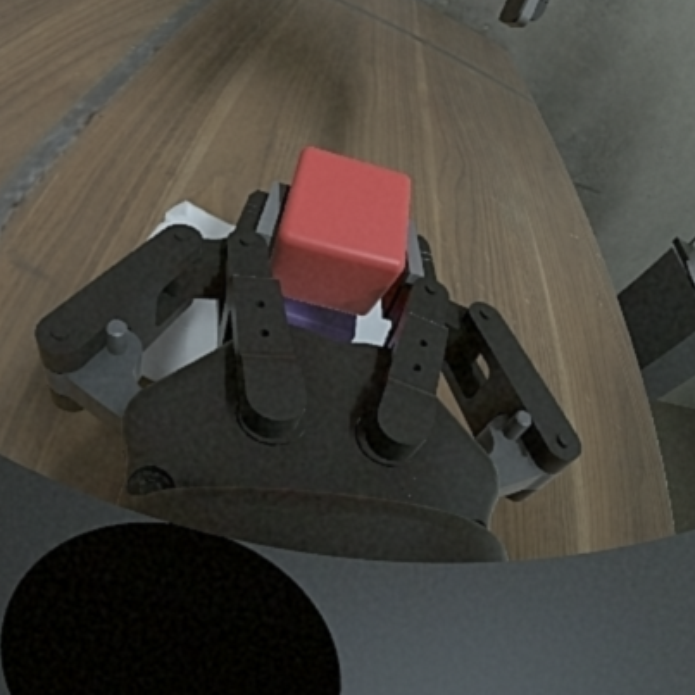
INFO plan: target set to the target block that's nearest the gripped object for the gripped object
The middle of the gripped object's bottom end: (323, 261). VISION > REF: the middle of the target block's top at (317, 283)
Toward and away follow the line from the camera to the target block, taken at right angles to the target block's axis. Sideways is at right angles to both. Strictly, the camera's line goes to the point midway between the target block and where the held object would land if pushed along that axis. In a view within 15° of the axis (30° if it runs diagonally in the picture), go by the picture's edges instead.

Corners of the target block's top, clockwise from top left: (281, 233), (361, 264), (356, 337), (263, 306)
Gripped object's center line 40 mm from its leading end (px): (350, 204)
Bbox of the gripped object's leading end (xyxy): [262, 208, 376, 318]
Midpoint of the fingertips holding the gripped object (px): (336, 227)
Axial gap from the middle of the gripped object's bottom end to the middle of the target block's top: 15 mm
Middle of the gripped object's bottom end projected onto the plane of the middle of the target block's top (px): (310, 281)
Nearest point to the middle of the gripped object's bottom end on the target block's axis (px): (330, 264)
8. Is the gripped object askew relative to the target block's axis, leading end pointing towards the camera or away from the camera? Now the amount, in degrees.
Away, 13°
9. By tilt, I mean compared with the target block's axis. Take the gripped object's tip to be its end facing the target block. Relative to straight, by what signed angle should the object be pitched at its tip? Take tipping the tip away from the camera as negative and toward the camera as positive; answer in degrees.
+13°
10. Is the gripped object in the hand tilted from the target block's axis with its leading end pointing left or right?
Right
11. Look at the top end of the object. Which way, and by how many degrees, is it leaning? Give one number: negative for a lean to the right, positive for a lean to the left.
+5°
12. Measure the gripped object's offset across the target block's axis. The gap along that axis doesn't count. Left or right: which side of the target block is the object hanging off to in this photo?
left
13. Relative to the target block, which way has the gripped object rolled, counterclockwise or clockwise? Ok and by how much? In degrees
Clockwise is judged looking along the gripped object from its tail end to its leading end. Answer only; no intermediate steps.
0°
